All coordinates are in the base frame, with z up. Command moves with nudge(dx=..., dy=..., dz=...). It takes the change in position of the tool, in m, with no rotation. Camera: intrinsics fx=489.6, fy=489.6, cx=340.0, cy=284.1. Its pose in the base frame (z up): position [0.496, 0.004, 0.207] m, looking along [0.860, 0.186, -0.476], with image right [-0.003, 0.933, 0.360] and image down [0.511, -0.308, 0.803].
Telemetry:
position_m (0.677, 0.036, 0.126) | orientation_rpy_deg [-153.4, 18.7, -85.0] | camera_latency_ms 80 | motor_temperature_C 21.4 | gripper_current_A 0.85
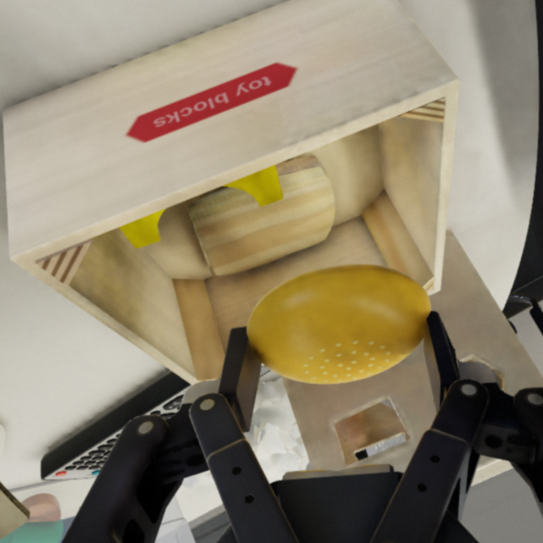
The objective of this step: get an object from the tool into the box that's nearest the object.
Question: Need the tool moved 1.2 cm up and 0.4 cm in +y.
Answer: nudge(dx=0.000, dy=0.004, dz=0.012)
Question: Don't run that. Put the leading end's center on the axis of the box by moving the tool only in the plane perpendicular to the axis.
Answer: nudge(dx=-0.010, dy=-0.012, dz=0.000)
